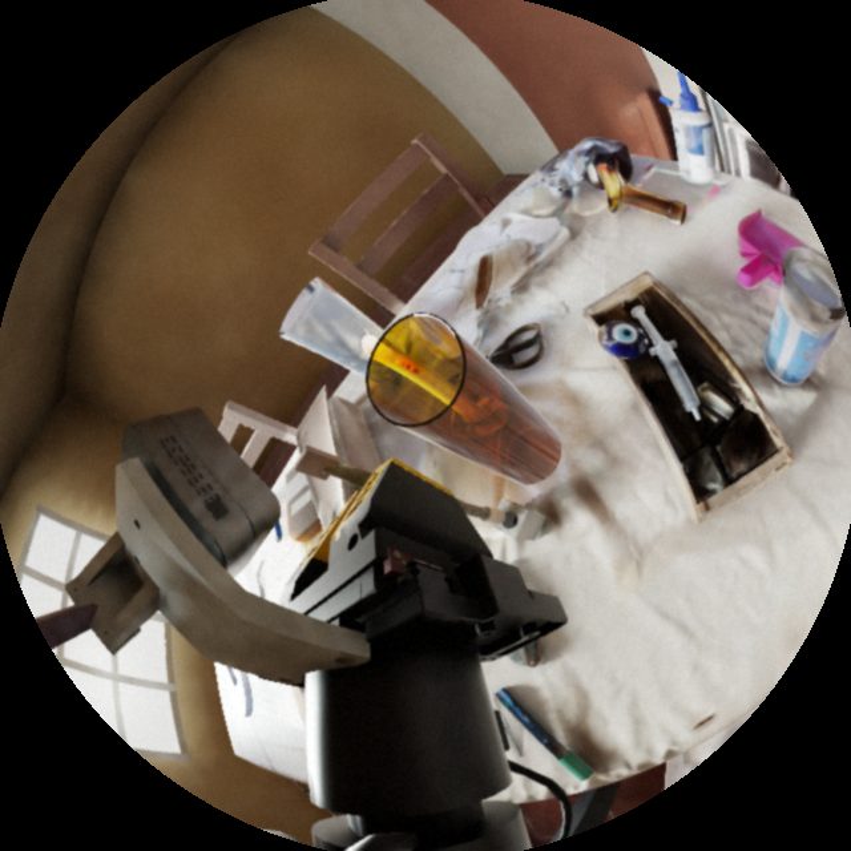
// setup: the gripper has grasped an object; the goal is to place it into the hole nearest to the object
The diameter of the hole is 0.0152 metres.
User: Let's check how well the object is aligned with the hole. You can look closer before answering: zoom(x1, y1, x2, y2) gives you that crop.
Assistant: zoom(450, 450, 590, 590)
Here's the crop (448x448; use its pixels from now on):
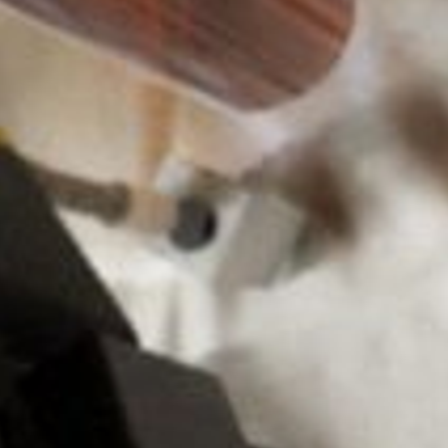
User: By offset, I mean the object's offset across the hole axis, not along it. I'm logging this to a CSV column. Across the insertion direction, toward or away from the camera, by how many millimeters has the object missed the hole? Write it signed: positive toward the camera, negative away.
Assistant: -9
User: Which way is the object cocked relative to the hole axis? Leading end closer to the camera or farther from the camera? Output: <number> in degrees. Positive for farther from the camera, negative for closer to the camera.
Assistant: -2
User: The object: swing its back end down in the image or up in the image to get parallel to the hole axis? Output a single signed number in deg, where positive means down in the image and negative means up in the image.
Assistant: 0
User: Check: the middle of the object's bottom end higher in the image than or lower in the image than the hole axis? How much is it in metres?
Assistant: 0.000 m
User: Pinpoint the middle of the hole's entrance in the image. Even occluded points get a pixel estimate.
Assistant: [191, 224]
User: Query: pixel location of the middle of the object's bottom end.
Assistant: [163, 216]
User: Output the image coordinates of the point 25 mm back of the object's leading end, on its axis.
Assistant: [114, 204]
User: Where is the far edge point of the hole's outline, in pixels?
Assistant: [166, 218]
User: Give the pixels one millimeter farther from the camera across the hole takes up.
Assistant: 3.3
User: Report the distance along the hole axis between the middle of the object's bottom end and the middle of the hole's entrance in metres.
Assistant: Hard to tell from this far: about 0.000 to 0.014 m. A closer look would settle it.
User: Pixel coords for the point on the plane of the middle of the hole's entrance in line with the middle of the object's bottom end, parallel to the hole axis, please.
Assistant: [164, 216]
